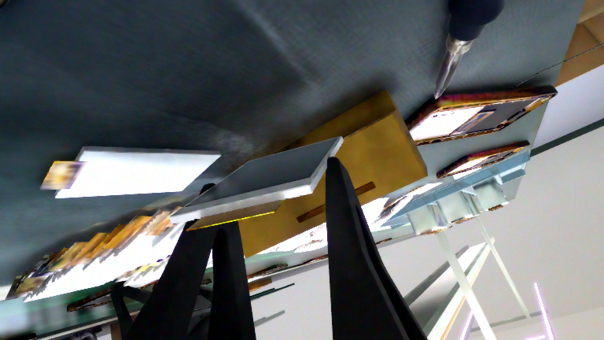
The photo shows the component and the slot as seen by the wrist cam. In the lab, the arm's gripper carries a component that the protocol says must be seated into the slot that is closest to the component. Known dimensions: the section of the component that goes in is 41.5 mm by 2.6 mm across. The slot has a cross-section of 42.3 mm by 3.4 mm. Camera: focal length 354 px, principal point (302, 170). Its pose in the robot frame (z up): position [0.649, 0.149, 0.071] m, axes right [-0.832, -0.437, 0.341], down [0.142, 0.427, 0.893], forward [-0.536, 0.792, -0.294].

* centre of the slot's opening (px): (334, 203)
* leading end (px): (294, 151)
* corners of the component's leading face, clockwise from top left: (248, 160), (342, 135), (344, 141), (250, 166)
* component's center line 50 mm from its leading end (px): (250, 196)
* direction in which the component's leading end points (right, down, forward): [0.22, -0.30, 0.93]
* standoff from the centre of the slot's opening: 21.8 mm
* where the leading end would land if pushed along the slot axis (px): (309, 143)
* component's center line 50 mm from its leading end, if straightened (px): (234, 181)
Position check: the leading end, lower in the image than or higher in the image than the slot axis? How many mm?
higher, 27.7 mm
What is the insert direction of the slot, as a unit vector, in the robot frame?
[-0.78, 0.51, -0.36]
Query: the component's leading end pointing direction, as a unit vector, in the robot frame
[-0.73, 0.51, -0.46]
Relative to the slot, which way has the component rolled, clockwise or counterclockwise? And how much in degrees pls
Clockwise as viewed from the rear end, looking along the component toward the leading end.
clockwise, 14 degrees
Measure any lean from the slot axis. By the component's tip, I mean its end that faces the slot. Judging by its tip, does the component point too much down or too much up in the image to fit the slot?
up
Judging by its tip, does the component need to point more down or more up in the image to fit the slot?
down
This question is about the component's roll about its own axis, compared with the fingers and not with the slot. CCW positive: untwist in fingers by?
-2°
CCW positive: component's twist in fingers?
+2°
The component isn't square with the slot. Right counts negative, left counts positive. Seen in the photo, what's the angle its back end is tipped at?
-5°
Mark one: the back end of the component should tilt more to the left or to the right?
left
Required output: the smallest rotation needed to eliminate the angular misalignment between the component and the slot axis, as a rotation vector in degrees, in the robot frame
[3, 6, 2]
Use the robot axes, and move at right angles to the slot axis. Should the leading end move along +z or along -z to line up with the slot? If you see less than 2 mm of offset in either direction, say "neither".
+z
